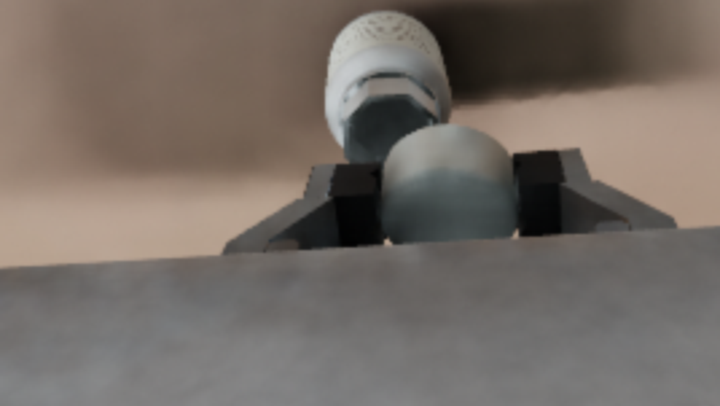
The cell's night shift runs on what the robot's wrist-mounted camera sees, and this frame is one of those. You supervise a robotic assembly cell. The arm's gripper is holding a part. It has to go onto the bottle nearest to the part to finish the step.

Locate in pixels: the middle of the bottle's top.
(390, 138)
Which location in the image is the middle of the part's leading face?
(449, 174)
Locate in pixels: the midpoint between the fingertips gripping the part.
(448, 182)
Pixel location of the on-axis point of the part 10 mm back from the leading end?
(448, 206)
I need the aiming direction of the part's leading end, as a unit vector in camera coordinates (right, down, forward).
[0.05, -0.58, 0.81]
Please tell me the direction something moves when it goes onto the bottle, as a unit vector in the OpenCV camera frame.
[-0.06, -0.36, 0.93]
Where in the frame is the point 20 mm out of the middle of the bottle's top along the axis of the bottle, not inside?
(393, 179)
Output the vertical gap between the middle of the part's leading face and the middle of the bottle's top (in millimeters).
13 mm
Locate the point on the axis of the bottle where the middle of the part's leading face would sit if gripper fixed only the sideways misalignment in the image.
(392, 164)
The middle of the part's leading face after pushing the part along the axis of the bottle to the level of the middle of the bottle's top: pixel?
(443, 148)
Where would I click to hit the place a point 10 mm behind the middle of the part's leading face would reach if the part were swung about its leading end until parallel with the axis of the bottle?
(453, 197)
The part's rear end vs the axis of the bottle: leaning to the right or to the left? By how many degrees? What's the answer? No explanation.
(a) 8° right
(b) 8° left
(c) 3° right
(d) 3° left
b
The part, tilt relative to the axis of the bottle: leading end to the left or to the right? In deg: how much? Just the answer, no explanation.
right, 8°
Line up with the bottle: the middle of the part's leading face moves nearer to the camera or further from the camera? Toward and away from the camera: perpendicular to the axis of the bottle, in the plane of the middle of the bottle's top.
nearer
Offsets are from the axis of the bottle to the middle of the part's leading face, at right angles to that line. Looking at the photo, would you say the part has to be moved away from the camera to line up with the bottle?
No
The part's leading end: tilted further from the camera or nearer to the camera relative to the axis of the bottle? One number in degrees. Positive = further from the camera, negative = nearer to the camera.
-14
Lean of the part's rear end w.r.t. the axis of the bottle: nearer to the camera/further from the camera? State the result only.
further
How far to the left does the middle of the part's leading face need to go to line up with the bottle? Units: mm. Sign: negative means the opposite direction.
+12
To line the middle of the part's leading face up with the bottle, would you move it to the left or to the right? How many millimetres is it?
left, 12 mm
